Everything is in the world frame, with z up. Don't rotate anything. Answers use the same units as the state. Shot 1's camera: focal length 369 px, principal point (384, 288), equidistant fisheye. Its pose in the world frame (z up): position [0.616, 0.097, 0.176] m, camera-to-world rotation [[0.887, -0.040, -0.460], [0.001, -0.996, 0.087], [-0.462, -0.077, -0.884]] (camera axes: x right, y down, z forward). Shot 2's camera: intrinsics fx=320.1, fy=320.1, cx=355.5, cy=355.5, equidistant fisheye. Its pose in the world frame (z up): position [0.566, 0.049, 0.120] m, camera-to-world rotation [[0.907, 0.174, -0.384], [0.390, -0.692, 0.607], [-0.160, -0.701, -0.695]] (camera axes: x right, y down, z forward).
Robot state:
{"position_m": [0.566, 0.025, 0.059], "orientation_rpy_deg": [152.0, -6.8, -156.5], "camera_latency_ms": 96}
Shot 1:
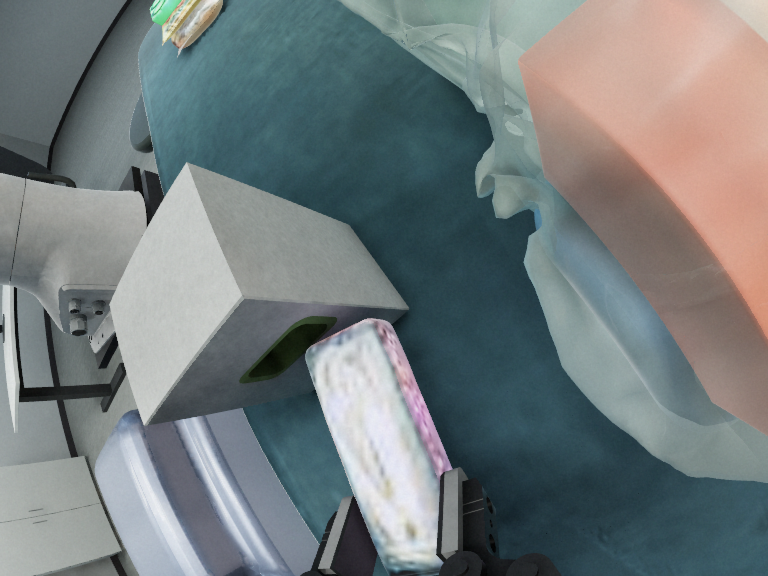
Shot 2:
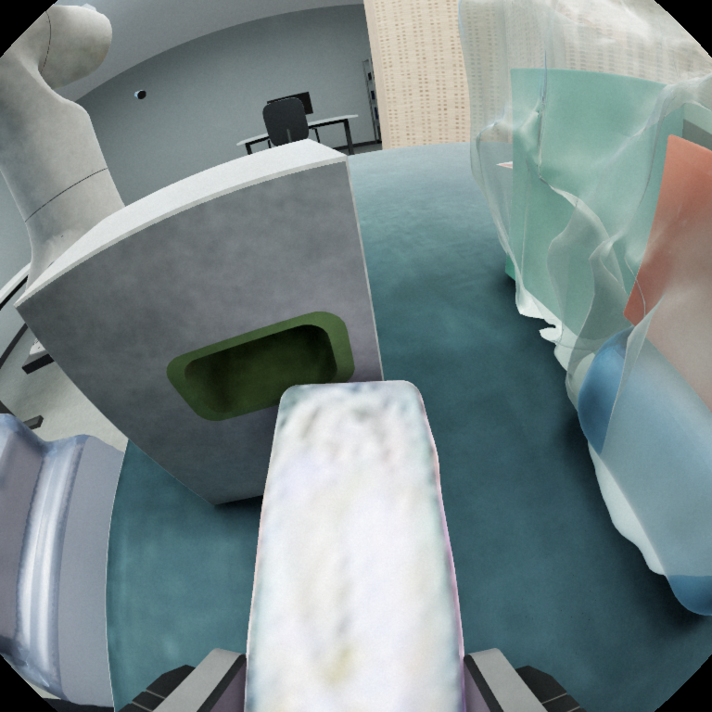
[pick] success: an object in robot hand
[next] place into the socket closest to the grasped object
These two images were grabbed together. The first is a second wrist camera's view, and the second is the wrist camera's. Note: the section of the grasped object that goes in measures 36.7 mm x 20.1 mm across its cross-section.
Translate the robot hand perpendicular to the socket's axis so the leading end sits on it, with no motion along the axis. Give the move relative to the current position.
[-0.016, -0.012, 0.013]

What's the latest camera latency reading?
96 ms
